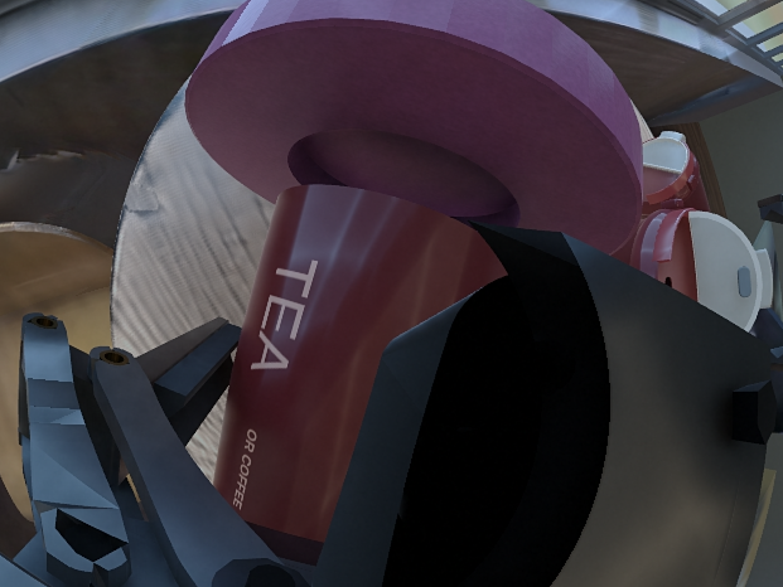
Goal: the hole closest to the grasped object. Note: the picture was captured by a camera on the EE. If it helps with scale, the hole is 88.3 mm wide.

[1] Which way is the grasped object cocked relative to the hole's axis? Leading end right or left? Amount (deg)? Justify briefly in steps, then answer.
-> Leading end at [392, 243]
50 mm back along its center line: [346, 383]
If it were straight, that would be at [350, 384]
The difference has a component of 3.5 px left
At about 3.04 px/mm, that's 3.5 / 3.04 = 1.2 mm
Its rear end leans asin(1.2 / 50) = 1° that way, so its leading end points right
So: Right, 1 degree
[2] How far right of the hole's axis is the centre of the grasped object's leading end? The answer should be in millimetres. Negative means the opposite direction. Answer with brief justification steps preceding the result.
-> Leading end at [392, 243], hole at [401, 197]
Gap along the axis ≈ 19.3 mm
Pushed straight in, it lands at [406, 193]
Its miss has a component of 4.5 px right
Scale that way ≈ 2.75 px/mm
Offset = 4.5 / 2.75 = 1.6 mm
So: +1.6
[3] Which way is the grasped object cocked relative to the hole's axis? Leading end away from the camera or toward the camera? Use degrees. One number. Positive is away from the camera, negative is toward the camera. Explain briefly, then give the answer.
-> If it were straight, the grasped object would be seen about 74° from end-on
It's seen about 74° from end-on
Its rear end leans 74 - 74 = 0°
So: 0
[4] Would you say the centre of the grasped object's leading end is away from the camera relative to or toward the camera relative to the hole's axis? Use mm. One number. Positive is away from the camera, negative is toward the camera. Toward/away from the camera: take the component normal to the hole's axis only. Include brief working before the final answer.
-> Leading end at [392, 243], hole at [401, 197]
Gap along the axis ≈ 19.3 mm
Pushed straight in, it lands at [406, 193]
Its miss has a component of 6.0 px toward the camera
Scale that way ≈ 1.05 px/mm
Offset = 6.0 / 1.05 = 5.7 mm
So: -5.7
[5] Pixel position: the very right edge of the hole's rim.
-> [511, 232]
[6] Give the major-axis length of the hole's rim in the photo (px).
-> 240 px
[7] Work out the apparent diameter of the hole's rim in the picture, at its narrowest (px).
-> 95 px
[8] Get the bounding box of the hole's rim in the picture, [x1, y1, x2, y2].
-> [287, 128, 520, 243]
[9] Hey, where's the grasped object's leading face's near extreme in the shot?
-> [406, 198]
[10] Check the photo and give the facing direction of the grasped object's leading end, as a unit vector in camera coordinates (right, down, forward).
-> [0.31, -0.93, 0.18]
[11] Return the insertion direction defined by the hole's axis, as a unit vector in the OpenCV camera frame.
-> [0.29, -0.94, 0.18]
